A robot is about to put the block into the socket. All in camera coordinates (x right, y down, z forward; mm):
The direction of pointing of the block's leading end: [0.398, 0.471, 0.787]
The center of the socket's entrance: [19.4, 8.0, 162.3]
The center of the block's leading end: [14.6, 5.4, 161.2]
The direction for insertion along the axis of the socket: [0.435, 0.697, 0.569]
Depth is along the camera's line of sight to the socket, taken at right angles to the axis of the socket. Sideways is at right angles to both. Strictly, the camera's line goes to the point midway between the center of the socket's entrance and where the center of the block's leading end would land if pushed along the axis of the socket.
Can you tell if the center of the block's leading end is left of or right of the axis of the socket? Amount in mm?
left, 2.8 mm

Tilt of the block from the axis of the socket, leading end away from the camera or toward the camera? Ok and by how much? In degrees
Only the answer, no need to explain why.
away, 17.8 degrees

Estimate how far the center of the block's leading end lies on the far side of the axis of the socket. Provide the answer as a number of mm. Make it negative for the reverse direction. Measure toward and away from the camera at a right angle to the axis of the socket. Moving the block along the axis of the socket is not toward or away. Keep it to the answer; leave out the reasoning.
1.6
